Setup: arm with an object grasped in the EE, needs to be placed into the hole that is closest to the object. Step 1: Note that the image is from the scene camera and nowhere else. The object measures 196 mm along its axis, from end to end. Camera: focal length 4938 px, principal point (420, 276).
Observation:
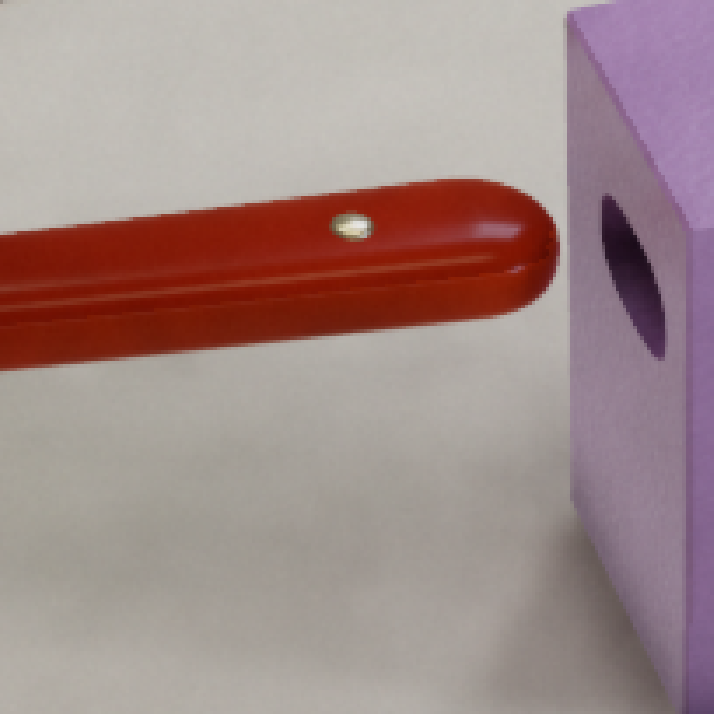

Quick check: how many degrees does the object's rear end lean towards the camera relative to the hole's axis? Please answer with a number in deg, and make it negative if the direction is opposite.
2
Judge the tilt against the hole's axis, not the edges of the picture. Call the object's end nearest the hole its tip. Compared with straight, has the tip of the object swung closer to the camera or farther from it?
farther
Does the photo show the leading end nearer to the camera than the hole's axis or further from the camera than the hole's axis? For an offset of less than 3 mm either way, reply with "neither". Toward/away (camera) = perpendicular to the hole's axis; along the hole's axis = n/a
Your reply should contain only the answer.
neither
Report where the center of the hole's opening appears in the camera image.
(633, 276)
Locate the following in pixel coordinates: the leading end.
(555, 236)
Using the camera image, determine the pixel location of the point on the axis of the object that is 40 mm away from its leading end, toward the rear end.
(141, 296)
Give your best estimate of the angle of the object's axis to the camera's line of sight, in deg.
75°
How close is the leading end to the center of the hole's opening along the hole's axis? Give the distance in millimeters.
7 mm
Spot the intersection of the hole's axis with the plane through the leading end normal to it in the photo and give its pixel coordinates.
(562, 290)
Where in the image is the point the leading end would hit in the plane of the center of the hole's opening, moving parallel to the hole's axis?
(627, 221)
